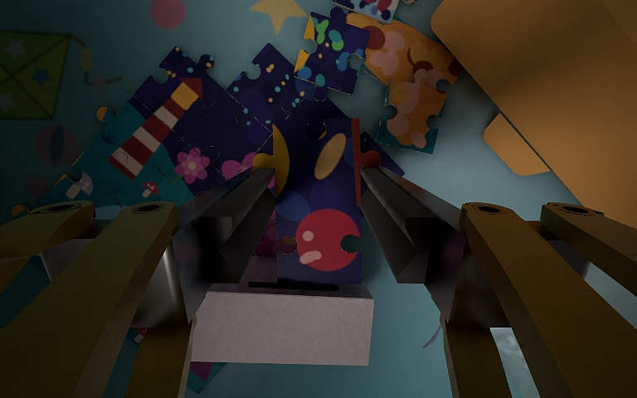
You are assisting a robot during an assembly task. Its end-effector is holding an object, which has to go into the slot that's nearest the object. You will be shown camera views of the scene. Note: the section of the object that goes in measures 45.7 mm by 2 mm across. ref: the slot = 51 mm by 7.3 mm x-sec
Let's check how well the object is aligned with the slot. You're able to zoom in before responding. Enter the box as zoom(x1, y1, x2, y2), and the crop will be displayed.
zoom(210, 50, 510, 350)
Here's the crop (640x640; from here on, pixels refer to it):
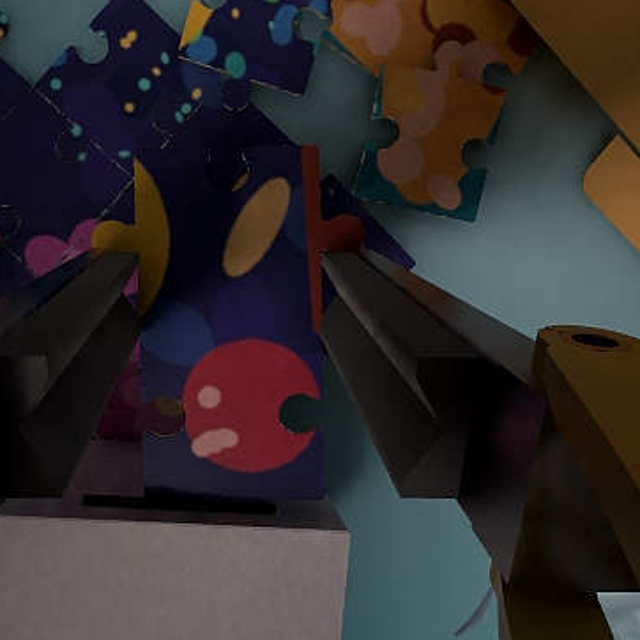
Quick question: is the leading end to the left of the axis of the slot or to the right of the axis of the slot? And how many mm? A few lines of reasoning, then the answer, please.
Leading end at (234, 500), slot at (180, 504)
Gap along the axis ≈ 2.3 mm
Pushed straight in, it lands at (233, 509)
Its miss has a component of 53.4 px right
Scale that way ≈ 3.91 px/mm
Offset = 53.4 / 3.91 = 13.7 mm
Answer: Right, 13.7 mm
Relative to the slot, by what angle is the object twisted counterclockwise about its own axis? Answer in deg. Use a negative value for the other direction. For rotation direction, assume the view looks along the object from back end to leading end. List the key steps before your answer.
Across its leading end, its midline runs from (145, 502) to (323, 498)
Matched to the slot, that would run from (144, 505) to (322, 496)
So it's rolled about 4° clockwise
Answer: -4
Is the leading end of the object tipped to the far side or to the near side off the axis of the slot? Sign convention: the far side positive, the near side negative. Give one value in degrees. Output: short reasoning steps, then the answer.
If it were straight, the object would be seen about 67° from end-on
It's seen about 68° from end-on
Its back end leans 68 - 67 = 1° to the far side, so its leading end points to the near side
Answer: -1
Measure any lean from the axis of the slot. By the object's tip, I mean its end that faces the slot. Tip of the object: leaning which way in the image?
Right
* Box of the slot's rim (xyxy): [75, 493, 281, 515]
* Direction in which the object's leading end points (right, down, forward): [0.02, 1.00, 0.04]
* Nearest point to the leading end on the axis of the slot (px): (181, 495)
